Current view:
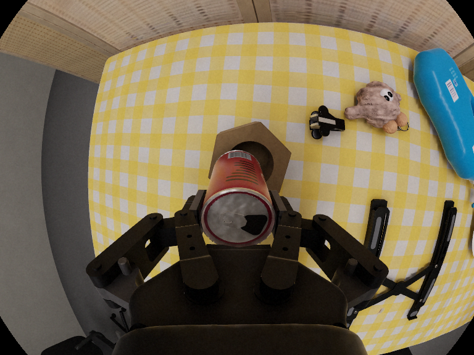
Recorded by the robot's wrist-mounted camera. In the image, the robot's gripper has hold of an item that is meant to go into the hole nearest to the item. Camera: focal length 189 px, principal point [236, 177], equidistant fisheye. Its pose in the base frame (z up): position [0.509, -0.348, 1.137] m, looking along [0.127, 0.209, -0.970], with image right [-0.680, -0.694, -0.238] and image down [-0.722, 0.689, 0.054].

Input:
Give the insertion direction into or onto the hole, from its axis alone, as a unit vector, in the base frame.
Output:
[0.35, 0.00, -0.94]
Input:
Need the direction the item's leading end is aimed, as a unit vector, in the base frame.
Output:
[0.41, -0.09, -0.91]
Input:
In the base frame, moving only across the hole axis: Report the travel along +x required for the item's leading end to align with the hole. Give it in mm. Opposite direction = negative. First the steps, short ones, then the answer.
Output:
Move right ≈ 13.7 mm, along [-0.68, -0.69, -0.25]
Move toward the bottom of the picture ≈ -6.4 mm, along [-0.65, 0.72, -0.24]
x: 13.7 × -0.68 + -6.4 × -0.65 = -5.2 mm
Final answer: -5.2
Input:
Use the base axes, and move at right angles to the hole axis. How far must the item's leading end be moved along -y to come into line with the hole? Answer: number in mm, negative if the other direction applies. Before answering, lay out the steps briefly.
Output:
Move right ≈ 13.7 mm, along [-0.68, -0.69, -0.25]
Move toward the bottom of the picture ≈ -6.4 mm, along [-0.65, 0.72, -0.24]
y: 13.7 × -0.69 + -6.4 × 0.72 = -14.1 mm
Final answer: 14.1
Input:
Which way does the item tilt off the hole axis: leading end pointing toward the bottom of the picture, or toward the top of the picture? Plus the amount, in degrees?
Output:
7 deg up
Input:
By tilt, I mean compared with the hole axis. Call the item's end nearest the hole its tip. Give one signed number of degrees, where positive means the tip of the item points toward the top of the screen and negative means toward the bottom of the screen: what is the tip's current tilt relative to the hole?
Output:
7
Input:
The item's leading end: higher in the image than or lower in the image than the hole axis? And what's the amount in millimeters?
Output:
6.4 mm lower
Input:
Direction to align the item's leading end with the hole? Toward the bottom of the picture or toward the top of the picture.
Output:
up
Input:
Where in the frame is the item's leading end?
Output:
[237, 172]
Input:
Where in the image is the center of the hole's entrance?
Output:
[249, 165]
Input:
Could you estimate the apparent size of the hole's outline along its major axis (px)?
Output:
48
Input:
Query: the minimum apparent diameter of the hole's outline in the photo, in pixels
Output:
47
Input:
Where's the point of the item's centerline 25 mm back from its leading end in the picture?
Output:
[237, 183]
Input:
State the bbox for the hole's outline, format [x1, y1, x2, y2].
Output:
[225, 141, 273, 188]
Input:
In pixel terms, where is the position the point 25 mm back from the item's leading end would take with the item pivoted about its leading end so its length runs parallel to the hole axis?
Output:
[237, 180]
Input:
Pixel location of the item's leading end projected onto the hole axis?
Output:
[250, 166]
